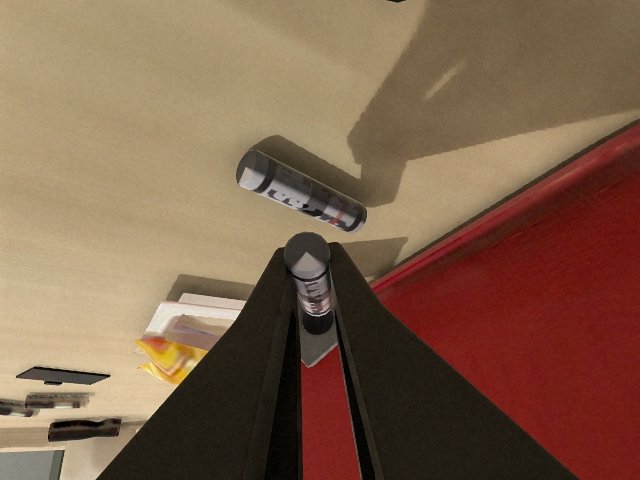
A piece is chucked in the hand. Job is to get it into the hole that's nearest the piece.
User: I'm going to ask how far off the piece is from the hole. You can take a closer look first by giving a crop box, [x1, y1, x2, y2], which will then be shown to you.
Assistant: [250, 260, 350, 360]
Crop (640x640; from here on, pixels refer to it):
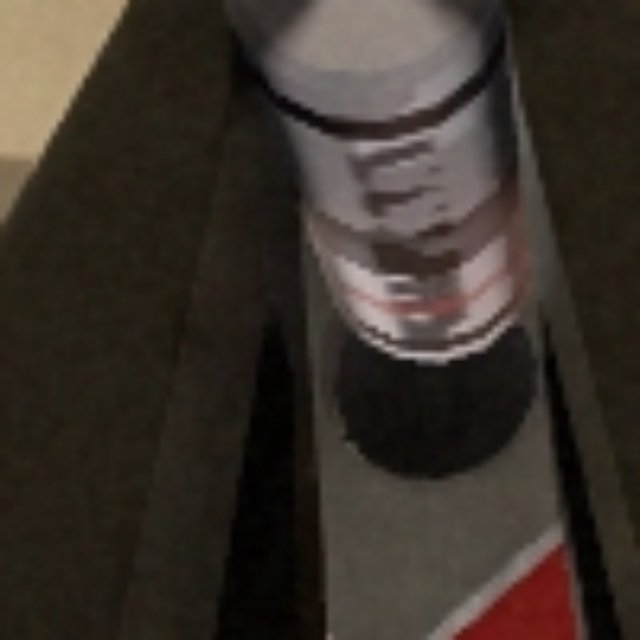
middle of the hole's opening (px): (427, 367)
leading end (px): (433, 264)
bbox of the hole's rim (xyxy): [318, 258, 537, 479]
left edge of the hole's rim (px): (316, 367)
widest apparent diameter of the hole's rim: 225 px
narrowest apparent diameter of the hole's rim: 217 px
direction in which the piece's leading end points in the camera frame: [0.05, 0.38, 0.92]
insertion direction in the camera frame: [0.05, 0.27, 0.96]
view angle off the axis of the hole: 6°
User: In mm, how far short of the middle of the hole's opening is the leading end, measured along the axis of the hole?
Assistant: Unclear when looking along the axis: roughly 12 to 29 mm. A look from the side would settle it.
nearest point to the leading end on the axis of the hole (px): (403, 324)
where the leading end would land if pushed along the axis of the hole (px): (453, 315)
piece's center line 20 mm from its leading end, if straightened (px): (408, 202)
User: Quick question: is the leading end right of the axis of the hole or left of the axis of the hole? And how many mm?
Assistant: 1.4 mm right
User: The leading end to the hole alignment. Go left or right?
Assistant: left
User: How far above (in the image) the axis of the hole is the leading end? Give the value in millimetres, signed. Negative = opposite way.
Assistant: 2.9
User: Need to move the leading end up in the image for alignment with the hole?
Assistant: no
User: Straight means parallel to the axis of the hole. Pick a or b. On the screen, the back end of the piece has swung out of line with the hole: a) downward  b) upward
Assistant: b
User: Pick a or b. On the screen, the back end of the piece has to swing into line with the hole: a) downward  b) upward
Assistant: a
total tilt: 7°
